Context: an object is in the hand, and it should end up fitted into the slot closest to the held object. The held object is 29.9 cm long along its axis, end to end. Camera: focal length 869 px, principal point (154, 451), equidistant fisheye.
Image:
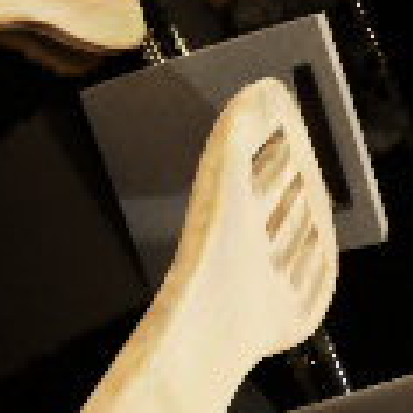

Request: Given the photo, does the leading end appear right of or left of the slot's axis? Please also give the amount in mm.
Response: 1 mm left
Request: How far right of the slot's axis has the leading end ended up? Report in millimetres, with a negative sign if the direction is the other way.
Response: -1
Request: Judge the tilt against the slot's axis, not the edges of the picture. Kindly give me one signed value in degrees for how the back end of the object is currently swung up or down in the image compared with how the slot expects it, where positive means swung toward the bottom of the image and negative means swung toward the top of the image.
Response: +4°
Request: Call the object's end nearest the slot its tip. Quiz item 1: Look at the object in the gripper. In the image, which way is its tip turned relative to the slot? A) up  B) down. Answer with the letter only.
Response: A
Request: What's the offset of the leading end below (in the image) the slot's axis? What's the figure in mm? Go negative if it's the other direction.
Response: 2
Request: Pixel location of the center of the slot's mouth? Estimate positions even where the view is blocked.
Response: (318, 139)
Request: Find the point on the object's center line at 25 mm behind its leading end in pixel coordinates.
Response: (294, 183)
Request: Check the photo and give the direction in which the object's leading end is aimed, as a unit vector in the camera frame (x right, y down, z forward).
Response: [0.28, -0.55, 0.78]
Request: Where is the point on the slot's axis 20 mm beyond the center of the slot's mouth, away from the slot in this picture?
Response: (310, 151)
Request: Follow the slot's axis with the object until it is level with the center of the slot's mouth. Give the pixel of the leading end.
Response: (314, 147)
